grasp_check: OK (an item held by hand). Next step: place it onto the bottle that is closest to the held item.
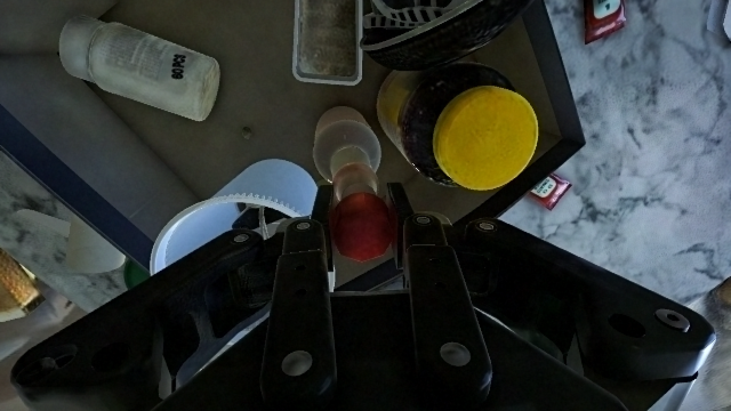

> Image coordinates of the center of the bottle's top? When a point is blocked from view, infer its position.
(359, 199)
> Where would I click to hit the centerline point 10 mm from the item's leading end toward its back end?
(362, 230)
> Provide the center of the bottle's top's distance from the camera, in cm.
17.2 cm
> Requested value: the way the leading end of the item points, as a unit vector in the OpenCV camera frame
[-0.05, -0.51, 0.86]
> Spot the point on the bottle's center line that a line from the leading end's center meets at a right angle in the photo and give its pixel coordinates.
(364, 222)
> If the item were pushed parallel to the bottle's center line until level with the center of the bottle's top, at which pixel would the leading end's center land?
(356, 195)
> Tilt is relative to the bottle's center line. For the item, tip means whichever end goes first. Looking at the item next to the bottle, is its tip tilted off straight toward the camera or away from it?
Its tip is tilted off toward the camera.
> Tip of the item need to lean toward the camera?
No
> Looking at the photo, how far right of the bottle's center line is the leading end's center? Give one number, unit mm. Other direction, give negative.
-0.8
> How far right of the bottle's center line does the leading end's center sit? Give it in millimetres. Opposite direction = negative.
-0.8
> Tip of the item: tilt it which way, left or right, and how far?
5° to the left
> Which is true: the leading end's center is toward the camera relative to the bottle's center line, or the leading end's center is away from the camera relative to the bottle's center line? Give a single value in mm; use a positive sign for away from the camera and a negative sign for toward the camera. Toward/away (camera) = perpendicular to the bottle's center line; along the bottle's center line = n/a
-2.5
